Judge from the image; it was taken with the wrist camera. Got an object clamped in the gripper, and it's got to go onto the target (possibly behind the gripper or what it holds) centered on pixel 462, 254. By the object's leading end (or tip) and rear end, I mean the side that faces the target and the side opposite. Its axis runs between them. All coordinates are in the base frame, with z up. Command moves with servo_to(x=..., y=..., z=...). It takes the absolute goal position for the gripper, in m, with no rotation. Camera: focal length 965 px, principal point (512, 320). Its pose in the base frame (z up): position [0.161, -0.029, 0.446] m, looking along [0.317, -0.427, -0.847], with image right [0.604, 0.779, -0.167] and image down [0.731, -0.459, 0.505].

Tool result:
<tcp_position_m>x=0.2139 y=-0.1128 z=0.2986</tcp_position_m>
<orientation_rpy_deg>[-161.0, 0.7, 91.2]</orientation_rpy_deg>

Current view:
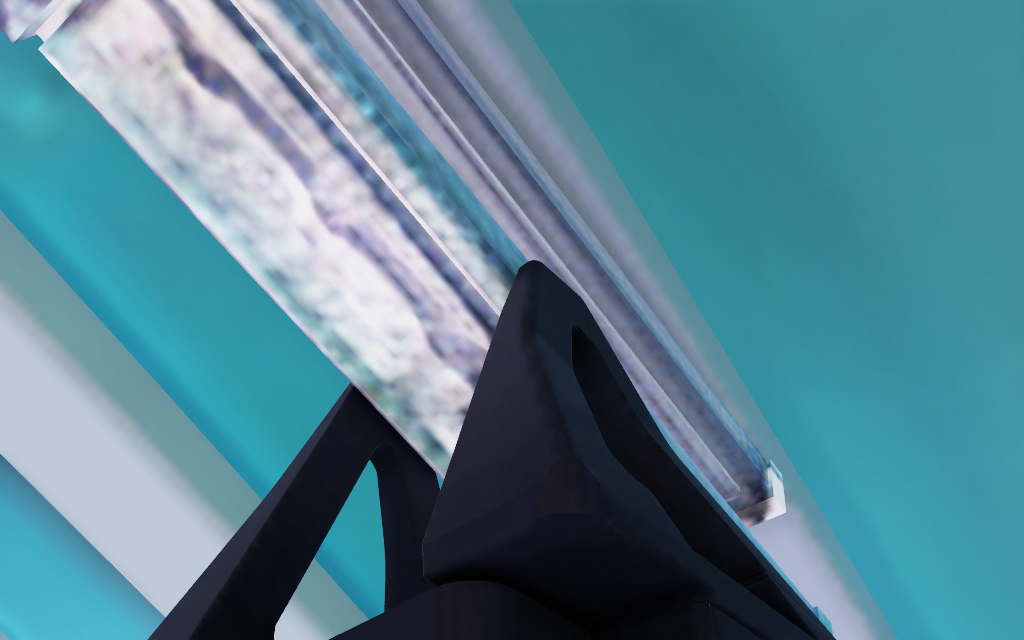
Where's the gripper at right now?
x=0.2139 y=-0.1128 z=0.2986
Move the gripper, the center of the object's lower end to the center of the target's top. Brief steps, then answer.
Now at x=0.2139 y=-0.1128 z=0.2986
Move by x=-0.0080 y=-0.0048 z=-0.0289
x: 0.2139 - 0.0080 = 0.2059
y: -0.1128 - 0.0048 = -0.1176
z: 0.2986 - 0.0289 = 0.2697
So: servo_to(x=0.2059, y=-0.1176, z=0.2697)
